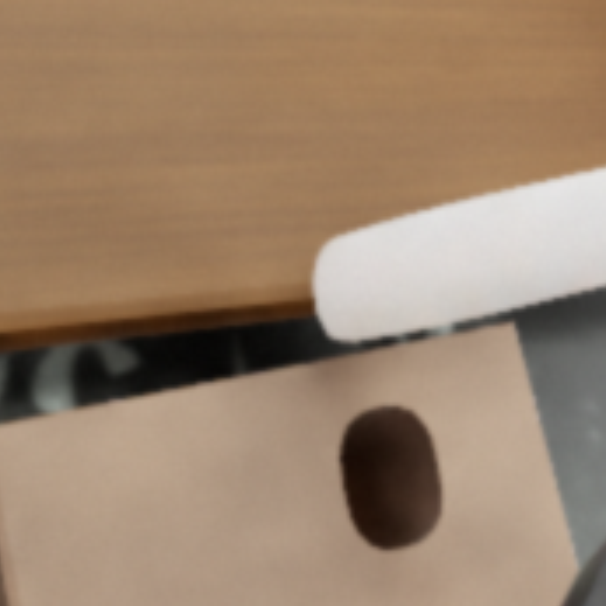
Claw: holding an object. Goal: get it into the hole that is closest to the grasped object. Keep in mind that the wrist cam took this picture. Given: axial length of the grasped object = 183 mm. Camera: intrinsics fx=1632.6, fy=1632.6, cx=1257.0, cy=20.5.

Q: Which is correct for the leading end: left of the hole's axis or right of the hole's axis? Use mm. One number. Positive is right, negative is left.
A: -15.1
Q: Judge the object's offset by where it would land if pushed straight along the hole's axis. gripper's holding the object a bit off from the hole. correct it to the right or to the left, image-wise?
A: to the right
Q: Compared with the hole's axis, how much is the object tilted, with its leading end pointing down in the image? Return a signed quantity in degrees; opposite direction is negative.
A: -4
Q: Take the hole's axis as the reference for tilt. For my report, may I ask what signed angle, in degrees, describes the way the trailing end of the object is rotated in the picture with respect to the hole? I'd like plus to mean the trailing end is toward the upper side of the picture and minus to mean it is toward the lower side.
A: -4°
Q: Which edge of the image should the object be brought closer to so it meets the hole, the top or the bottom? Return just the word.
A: bottom
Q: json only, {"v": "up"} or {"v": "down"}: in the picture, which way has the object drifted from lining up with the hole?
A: {"v": "up"}
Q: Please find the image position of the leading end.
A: (324, 294)
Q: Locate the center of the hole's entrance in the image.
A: (392, 476)
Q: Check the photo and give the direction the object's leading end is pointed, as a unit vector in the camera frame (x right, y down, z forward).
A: [-0.87, 0.22, 0.45]
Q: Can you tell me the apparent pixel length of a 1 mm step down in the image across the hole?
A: 8.2
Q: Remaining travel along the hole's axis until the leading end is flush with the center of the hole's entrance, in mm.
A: 1.6 mm
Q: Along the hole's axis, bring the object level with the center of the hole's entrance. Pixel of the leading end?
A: (318, 298)
